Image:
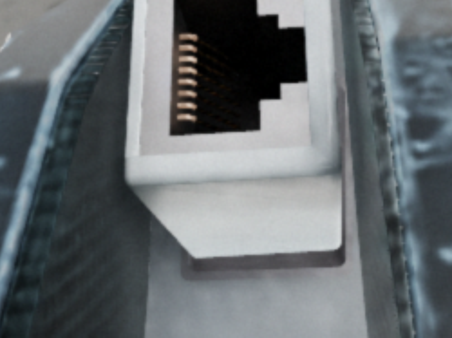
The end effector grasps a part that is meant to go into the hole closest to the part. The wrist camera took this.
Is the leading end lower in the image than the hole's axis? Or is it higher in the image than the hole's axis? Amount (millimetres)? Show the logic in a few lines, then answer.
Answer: Leading end at x=264, y=165, hole at x=268, y=176
Gap along the axis ≈ 7.2 mm
Pushed straight in, it lands at x=260, y=153
Its miss has a component of 23.0 px toward the top of the picture
Scale that way ≈ 8.28 px/mm
Offset = 23.0 / 8.28 = 2.8 mm
Final answer: Higher, 2.8 mm
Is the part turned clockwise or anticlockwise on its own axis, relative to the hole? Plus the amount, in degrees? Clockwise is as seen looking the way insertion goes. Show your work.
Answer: Across its leading end, its midline runs from x=192, y=169 to x=335, y=161
Matched to the hole, that would run from x=192, y=167 to x=335, y=163
So it's rolled about 2° anticlockwise
Final answer: Anticlockwise, 2°
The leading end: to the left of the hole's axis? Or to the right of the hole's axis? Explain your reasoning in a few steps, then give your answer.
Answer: Leading end at x=264, y=165, hole at x=268, y=176
Gap along the axis ≈ 7.2 mm
Pushed straight in, it lands at x=260, y=153
Its miss has a component of 8.3 px to the left
Scale that way ≈ 8.05 px/mm
Offset = 8.3 / 8.05 = 1.0 mm
Final answer: Left
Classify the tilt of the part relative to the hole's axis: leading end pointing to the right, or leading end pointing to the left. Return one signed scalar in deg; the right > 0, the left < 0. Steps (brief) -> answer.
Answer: Leading end at x=264, y=165
30 mm back along its center line: x=237, y=76
If it were straight, that would be at x=287, y=239
The difference has a component of 48.7 px to the left
At about 12.03 px/mm, that's 48.7 / 12.03 = 4.0 mm
Its back end leans asin(4.0 / 30) = 8° that way, so its leading end points to the right
Final answer: 8
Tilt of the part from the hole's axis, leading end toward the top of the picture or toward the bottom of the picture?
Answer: Down
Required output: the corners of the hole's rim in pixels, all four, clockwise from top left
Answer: x=191, y=86, x=345, y=85, x=345, y=266, x=188, y=272
